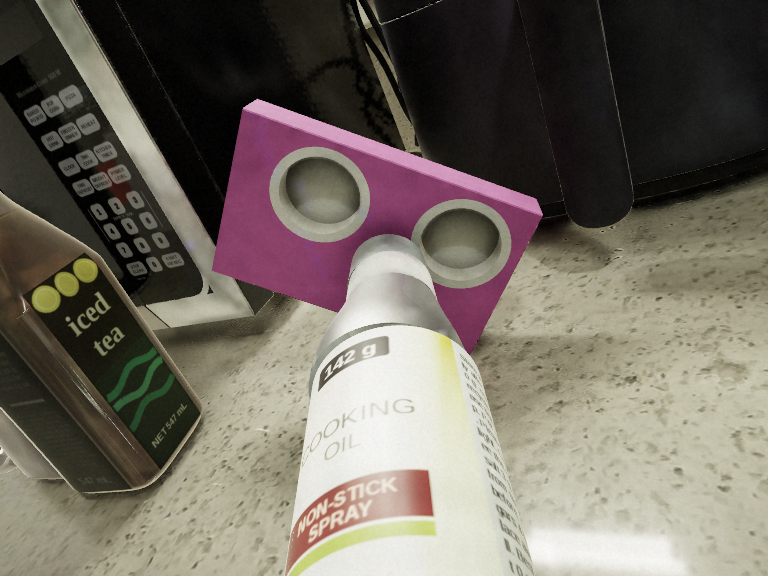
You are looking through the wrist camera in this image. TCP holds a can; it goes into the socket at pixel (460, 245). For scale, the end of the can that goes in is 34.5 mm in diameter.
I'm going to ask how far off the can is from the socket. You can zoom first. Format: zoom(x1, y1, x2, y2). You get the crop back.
zoom(250, 150, 560, 460)
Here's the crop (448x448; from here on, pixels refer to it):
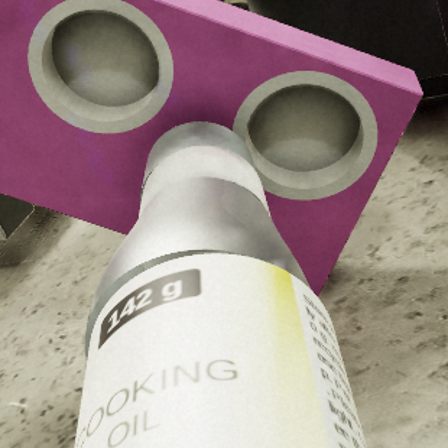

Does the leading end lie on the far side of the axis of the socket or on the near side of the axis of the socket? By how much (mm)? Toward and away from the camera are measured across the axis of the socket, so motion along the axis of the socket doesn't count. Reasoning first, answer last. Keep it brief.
Leading end at (199, 168), socket at (304, 138)
Gap along the axis ≈ 9.4 mm
Pushed straight in, it lands at (202, 154)
Its miss has a component of 23.4 px to the far side
Scale that way ≈ 2.82 px/mm
Offset = 23.4 / 2.82 = 8.3 mm
Answer: 8.3 mm to the far side

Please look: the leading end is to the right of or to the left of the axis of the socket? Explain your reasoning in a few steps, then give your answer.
Leading end at (199, 168), socket at (304, 138)
Gap along the axis ≈ 9.4 mm
Pushed straight in, it lands at (202, 154)
Its miss has a component of 100.3 px left
Scale that way ≈ 3.13 px/mm
Offset = 100.3 / 3.13 = 32.0 mm
Answer: Left

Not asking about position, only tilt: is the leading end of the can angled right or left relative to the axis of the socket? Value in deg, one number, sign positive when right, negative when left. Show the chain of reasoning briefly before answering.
Leading end at (199, 168)
50 mm back along its center line: (205, 254)
If it were straight, that would be at (182, 255)
The difference has a component of 22.2 px right
At about 3.85 px/mm, that's 22.2 / 3.85 = 5.8 mm
Its tail end leans asin(5.8 / 50) = 7° that way, so its leading end points left
Answer: -7

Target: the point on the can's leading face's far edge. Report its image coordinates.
(198, 214)

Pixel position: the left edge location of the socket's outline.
(245, 134)

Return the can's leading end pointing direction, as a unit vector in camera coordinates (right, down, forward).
[-0.02, -0.48, 0.88]

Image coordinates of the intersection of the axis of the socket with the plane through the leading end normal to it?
(305, 151)
